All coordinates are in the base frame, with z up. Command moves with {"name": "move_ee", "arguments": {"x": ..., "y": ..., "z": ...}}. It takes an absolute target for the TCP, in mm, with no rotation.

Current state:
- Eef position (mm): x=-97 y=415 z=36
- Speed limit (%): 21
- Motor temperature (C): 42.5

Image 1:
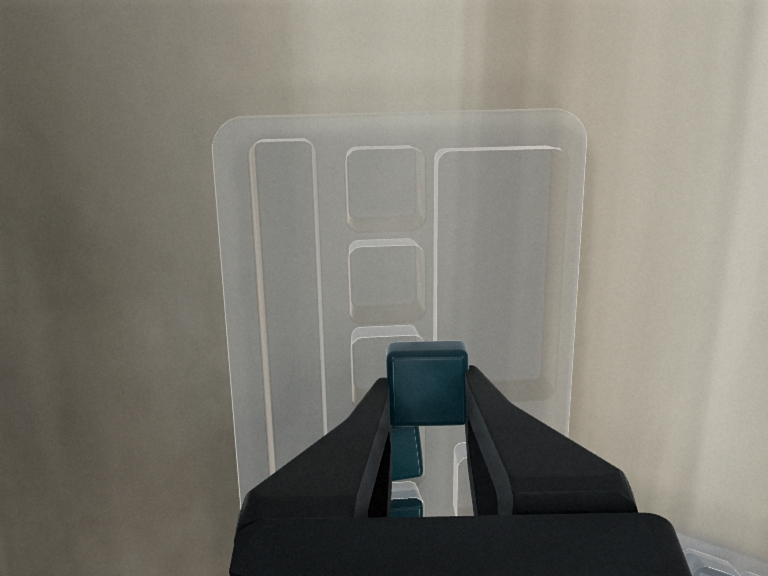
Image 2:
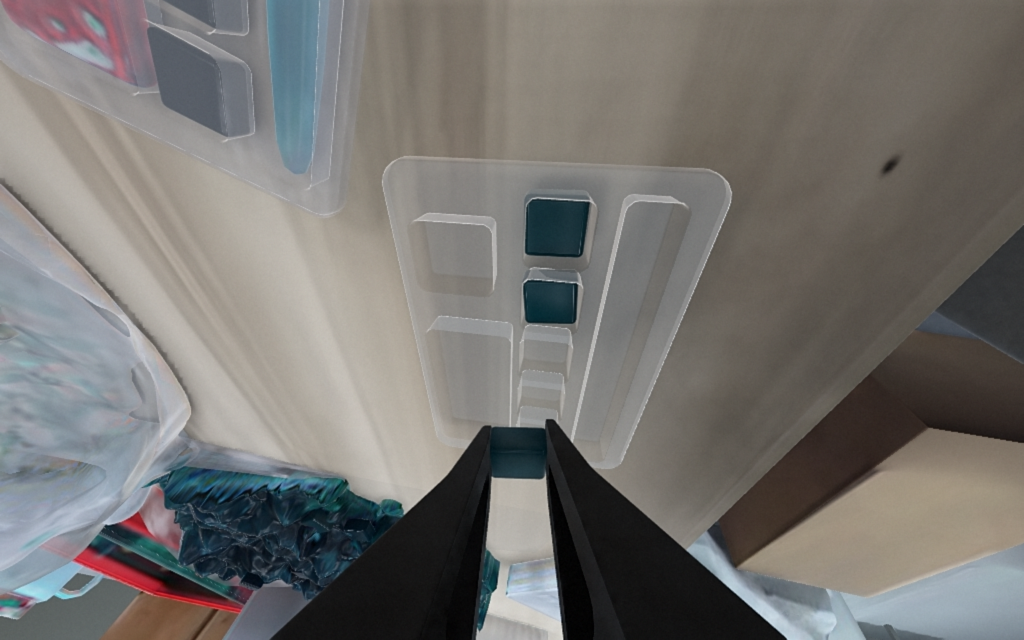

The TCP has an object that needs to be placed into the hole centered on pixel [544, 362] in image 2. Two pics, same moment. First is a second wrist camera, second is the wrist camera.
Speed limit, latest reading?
21%
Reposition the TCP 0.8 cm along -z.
{"name": "move_ee", "arguments": {"x": -97, "y": 415, "z": 28}}
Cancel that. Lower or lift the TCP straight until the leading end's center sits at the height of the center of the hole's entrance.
{"name": "move_ee", "arguments": {"x": -97, "y": 415, "z": 6}}
